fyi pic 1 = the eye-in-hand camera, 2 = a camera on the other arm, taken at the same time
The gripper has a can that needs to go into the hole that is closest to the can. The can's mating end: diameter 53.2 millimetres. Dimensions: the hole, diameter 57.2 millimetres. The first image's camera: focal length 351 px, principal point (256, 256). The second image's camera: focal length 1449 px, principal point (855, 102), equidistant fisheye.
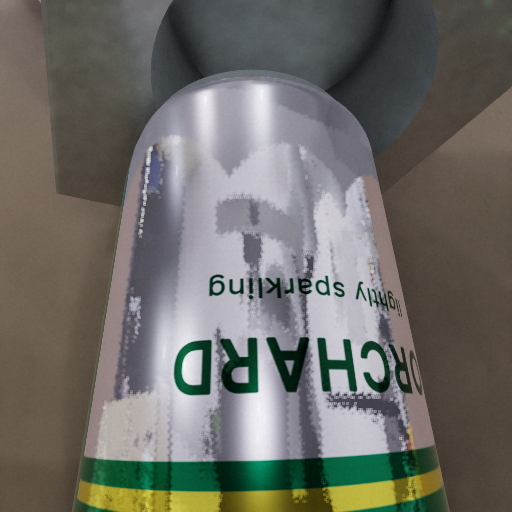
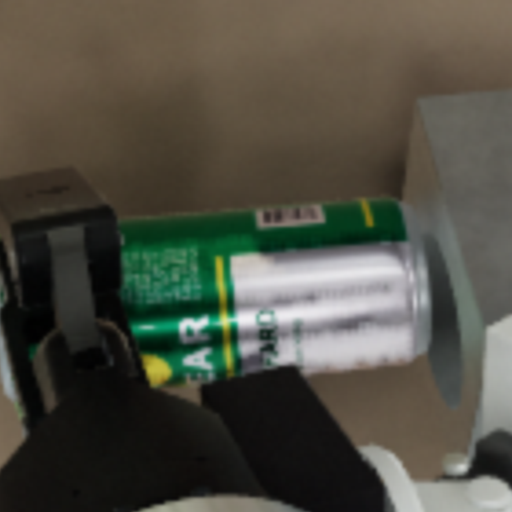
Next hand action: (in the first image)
Swing the can's rear end 3° toward the camera, pivoting on its leading end. Shift the can 9.8 mm right and 11.8 mm toward the camera. Then slide it straight in.
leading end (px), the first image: (250, 158)
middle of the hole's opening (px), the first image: (290, 101)
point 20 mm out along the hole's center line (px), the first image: (299, 174)
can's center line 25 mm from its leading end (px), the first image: (253, 253)
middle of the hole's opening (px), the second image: (438, 320)
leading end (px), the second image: (417, 278)
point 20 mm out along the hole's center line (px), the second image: (377, 328)
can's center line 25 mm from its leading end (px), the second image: (340, 285)
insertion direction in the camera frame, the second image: [0.87, -0.09, 0.49]
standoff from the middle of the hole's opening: 3.6 mm
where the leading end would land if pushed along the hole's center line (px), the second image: (428, 276)
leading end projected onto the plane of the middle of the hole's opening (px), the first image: (250, 147)
